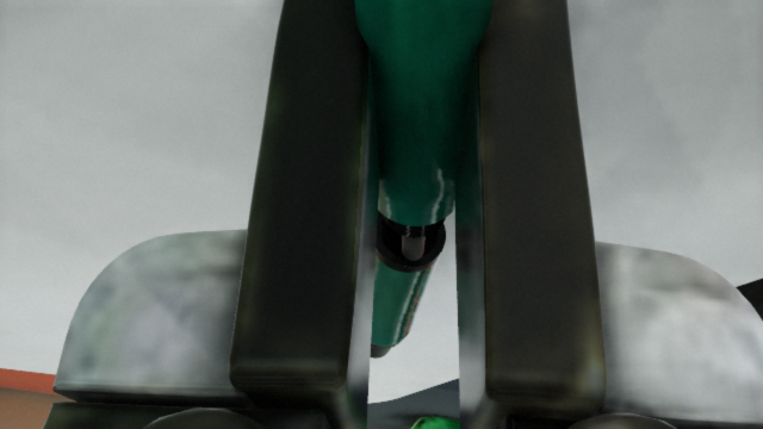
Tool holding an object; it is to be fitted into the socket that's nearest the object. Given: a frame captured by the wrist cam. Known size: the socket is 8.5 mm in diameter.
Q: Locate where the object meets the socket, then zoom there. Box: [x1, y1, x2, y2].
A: [310, 130, 550, 370]
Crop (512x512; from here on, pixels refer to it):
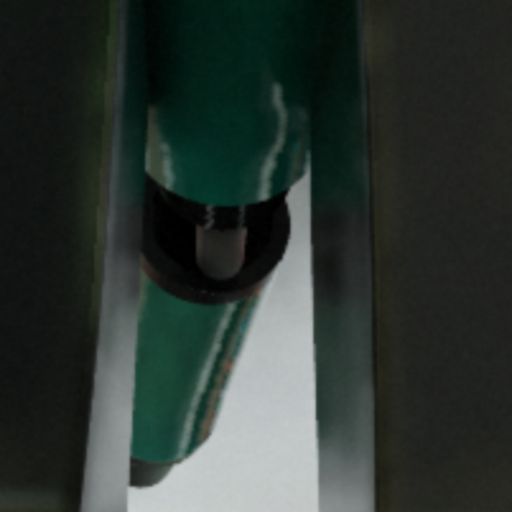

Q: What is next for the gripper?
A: Tilt the object's tail end 5° right and 7° away from the camera, pivoting on its leading end. Move the object 0.31 cm away from the camera. Then push it straight in.

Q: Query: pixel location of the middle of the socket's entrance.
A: (211, 218)

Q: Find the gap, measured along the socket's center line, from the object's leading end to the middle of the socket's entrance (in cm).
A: 0.08 cm

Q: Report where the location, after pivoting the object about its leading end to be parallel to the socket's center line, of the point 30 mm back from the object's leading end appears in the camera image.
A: (301, 4)

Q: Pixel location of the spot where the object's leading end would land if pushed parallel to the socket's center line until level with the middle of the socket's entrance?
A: (218, 262)
